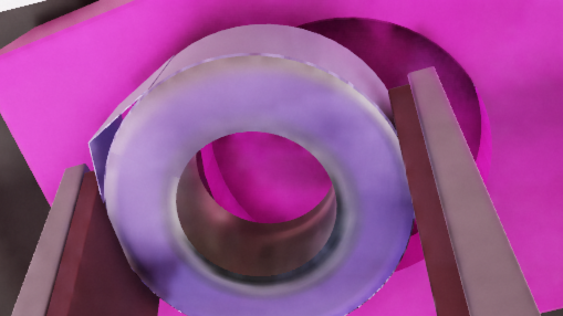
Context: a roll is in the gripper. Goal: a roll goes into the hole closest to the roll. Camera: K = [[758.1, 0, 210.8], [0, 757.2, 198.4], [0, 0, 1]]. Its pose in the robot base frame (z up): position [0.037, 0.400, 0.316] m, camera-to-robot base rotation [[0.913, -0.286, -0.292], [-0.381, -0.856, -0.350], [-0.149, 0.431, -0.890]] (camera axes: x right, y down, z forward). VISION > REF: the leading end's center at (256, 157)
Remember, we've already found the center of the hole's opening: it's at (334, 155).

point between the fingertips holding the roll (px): (263, 186)
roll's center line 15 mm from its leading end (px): (246, 197)
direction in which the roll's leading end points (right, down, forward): [0.15, -0.43, 0.89]
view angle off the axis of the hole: 22°
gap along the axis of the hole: 9 mm
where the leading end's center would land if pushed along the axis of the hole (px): (261, 137)
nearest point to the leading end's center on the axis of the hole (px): (333, 175)
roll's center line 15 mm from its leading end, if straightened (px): (246, 197)

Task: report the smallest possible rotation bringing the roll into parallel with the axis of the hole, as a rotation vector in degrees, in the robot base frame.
[0, 0, 0]

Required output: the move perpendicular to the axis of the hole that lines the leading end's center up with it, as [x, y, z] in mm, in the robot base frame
[10.5, -7.1, 0.0]

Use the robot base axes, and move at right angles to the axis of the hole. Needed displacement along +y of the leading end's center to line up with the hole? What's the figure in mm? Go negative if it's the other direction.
-7

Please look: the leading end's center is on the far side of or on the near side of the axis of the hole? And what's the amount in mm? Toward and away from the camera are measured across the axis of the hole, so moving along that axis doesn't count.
near side, 2 mm

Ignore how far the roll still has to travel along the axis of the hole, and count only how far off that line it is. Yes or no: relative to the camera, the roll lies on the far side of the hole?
No
